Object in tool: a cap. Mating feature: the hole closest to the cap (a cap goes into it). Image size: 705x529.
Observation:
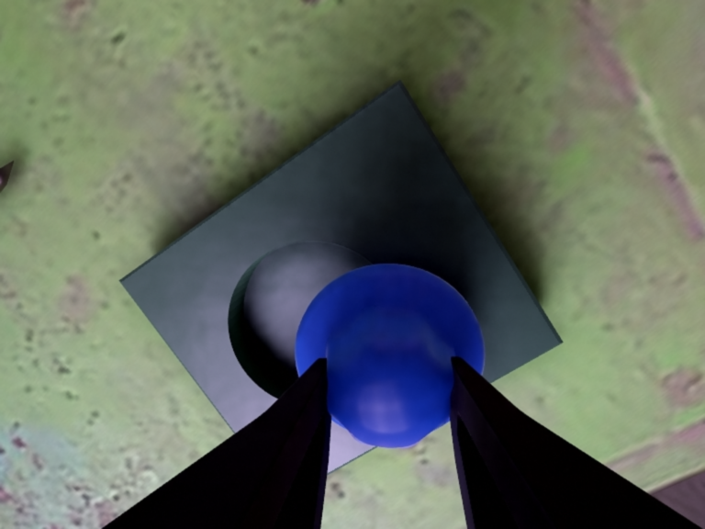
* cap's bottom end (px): (388, 353)
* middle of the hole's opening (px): (313, 327)
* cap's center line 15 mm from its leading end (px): (388, 378)
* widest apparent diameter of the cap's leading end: 186 px
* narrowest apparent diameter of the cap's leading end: 168 px
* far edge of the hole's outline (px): (298, 406)
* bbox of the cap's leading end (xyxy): [296, 263, 482, 432]
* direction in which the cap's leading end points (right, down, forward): [0.08, -0.25, 0.96]
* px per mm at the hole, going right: 2.9
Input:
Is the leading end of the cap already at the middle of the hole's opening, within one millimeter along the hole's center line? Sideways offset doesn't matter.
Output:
no
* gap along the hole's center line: 15.7 mm
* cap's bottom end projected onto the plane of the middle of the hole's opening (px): (387, 335)
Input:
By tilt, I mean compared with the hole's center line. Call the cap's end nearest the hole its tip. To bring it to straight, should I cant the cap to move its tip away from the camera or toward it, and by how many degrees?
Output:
Tip away from the camera, 5°
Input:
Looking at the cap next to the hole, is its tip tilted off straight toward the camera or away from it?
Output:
Its tip is tilted off toward the camera.
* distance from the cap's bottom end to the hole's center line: 25.2 mm
